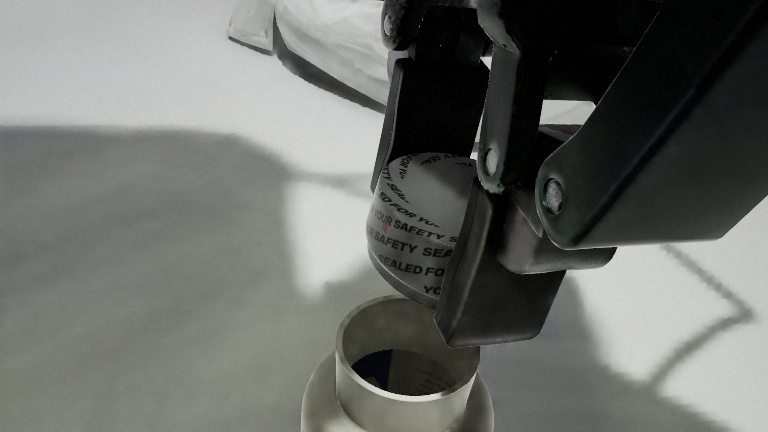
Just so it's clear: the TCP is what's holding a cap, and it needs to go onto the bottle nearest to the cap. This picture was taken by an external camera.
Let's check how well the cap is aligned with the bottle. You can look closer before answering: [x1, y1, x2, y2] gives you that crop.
[290, 130, 580, 420]
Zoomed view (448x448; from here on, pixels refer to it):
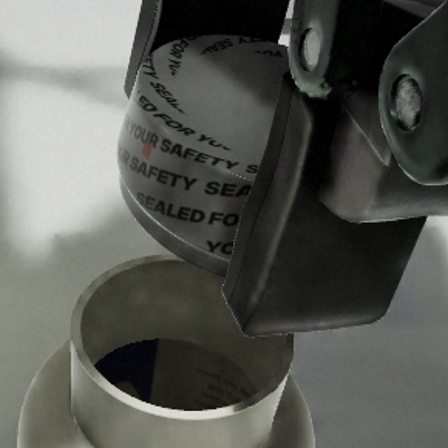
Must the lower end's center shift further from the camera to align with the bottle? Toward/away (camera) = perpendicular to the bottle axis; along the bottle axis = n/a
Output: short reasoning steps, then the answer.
Lower end at [240, 202], bottle at [183, 329]
Gap along the axis ≈ 14.0 mm
Pushed straight on, it lands at [227, 272]
Its miss has a component of 63.7 px further from the camera
Scale that way ≈ 4.62 px/mm
Offset = 63.7 / 4.62 = 13.8 mm
Answer: no
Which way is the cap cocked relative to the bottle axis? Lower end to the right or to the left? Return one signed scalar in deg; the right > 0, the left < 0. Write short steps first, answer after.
Lower end at [240, 202]
10 mm back along its center line: [259, 148]
If it were straight, that would be at [250, 149]
The difference has a component of 9.5 px to the right
At about 7.01 px/mm, that's 9.5 / 7.01 = 1.4 mm
Its top leans asin(1.4 / 10) = 8° that way, so its lower end points to the left
Answer: -8
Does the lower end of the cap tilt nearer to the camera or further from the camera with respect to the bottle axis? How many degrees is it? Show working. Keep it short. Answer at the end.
If it were straight, the cap would be seen about 51° from end-on
It's seen about 55° from end-on
Its top leans 55 - 51 = 4° further from the camera, so its lower end points nearer to the camera
Answer: nearer, 4 deg
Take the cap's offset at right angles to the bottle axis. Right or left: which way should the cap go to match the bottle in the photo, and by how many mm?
Left, 5.1 mm
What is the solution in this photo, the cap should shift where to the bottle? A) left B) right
A
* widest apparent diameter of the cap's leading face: 252 px
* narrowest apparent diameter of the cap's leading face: 143 px
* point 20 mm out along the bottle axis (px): [199, 225]
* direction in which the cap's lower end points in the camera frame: [-0.23, 0.81, 0.54]
